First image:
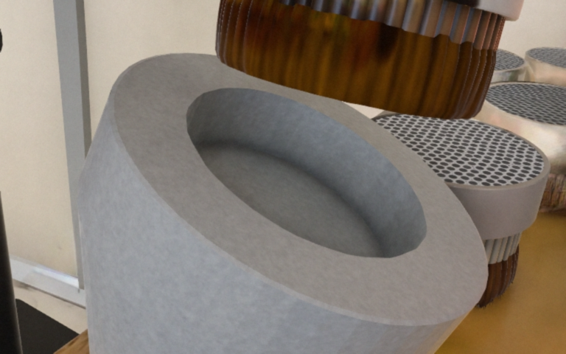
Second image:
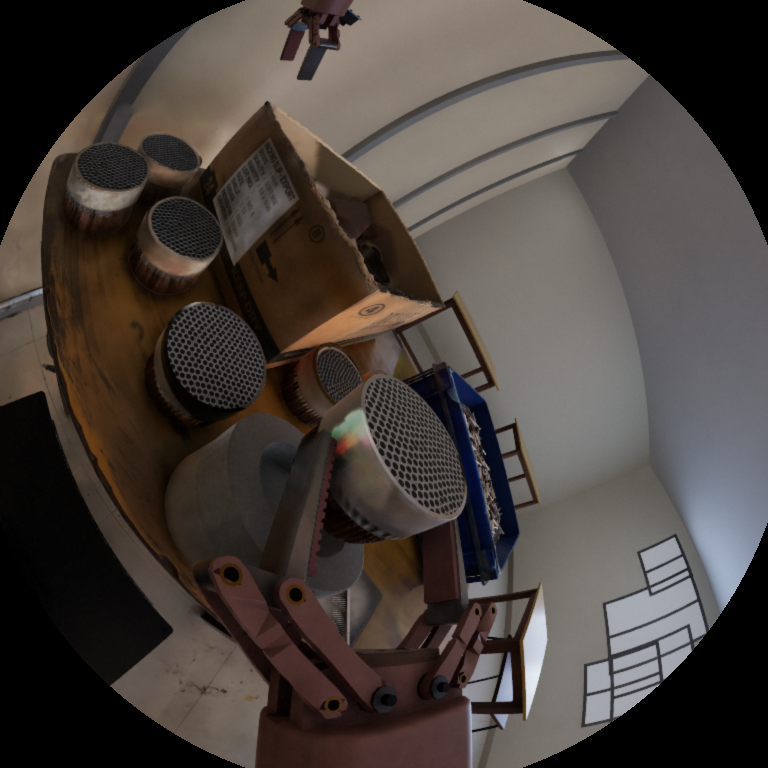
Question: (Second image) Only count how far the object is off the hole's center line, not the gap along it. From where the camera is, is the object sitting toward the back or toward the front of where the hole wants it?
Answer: front
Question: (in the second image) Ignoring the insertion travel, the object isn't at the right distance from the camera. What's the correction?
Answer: Move it farther from the camera.
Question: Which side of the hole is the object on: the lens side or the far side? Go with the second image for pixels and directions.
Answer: the lens side
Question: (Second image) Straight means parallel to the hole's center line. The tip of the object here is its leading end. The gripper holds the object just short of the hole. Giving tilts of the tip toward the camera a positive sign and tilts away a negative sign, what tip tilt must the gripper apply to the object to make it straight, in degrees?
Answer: +20°
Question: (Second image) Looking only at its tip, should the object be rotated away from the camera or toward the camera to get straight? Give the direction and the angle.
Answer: Toward the camera, 20°
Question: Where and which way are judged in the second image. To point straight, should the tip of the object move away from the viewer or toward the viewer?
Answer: toward
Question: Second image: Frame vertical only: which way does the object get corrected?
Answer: Toward the top
